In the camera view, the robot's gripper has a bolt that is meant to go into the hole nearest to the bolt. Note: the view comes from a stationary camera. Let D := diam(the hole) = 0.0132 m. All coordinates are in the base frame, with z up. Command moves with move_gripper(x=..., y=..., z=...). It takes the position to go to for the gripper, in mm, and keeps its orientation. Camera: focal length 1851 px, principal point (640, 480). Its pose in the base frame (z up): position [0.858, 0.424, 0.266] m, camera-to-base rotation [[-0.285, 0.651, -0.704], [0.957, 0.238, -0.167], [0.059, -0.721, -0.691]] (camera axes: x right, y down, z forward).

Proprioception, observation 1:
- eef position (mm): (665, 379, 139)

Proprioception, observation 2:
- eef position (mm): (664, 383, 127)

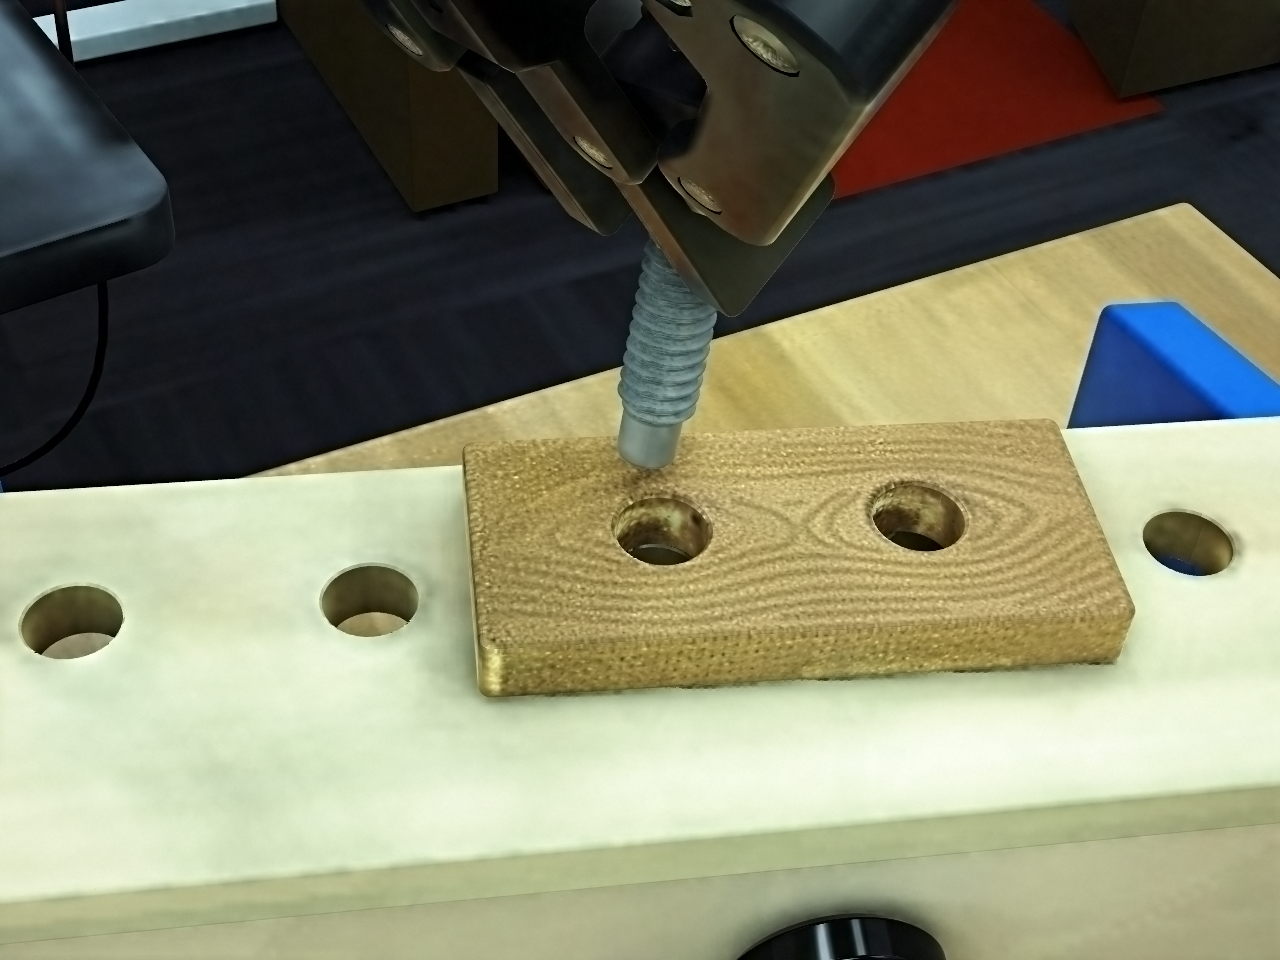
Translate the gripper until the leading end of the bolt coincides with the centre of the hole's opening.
move_gripper(x=673, y=388, z=122)
